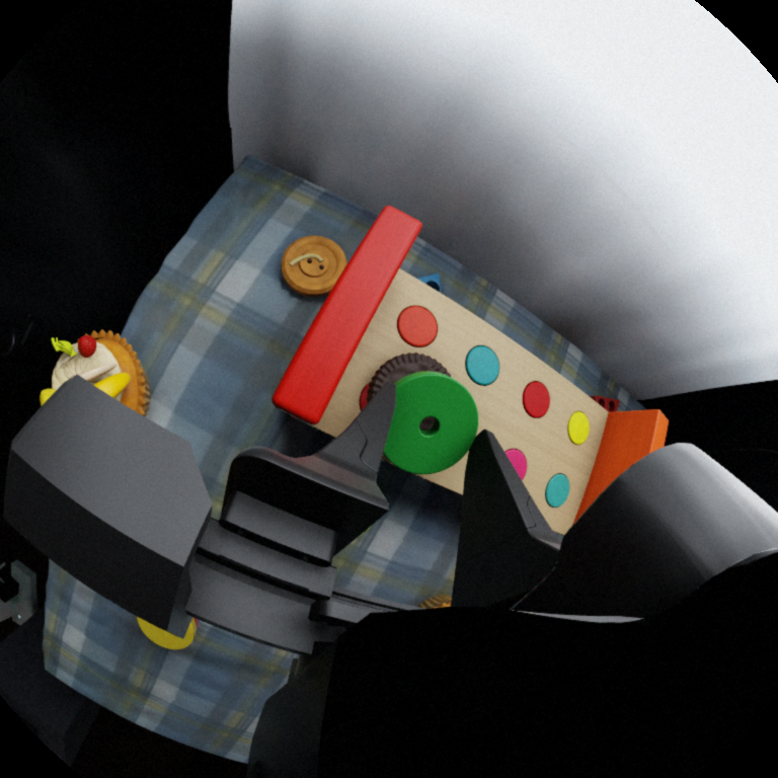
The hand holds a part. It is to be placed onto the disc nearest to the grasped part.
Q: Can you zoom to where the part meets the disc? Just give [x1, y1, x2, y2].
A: [270, 320, 480, 530]
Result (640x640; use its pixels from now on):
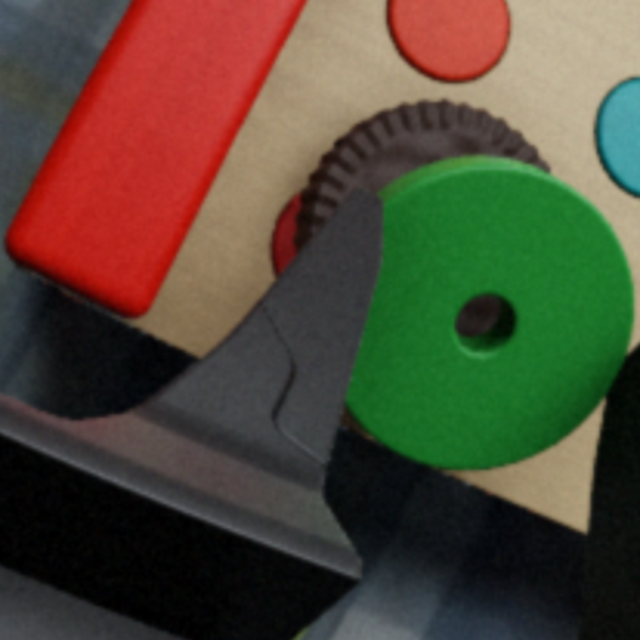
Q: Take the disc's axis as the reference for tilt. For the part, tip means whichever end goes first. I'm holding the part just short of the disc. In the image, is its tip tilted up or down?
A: Up
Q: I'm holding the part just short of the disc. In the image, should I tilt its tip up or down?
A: Down
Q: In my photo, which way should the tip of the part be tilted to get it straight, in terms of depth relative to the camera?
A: Toward the camera
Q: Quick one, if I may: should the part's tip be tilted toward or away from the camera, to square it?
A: Toward
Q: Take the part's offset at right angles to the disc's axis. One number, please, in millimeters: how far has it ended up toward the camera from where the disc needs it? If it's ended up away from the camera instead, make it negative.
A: +3.2 mm
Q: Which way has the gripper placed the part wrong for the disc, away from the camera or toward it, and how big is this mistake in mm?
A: Toward the camera, 3.2 mm.
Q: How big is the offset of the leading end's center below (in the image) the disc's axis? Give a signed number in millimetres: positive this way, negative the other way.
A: 9.7
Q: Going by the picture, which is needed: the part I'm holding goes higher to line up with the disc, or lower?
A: higher
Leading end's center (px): [471, 308]
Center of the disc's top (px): [446, 243]
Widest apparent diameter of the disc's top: 283 px
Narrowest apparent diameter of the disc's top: 264 px
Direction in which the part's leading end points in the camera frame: [-0.14, -0.21, 0.97]
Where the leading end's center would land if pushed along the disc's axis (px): [432, 308]
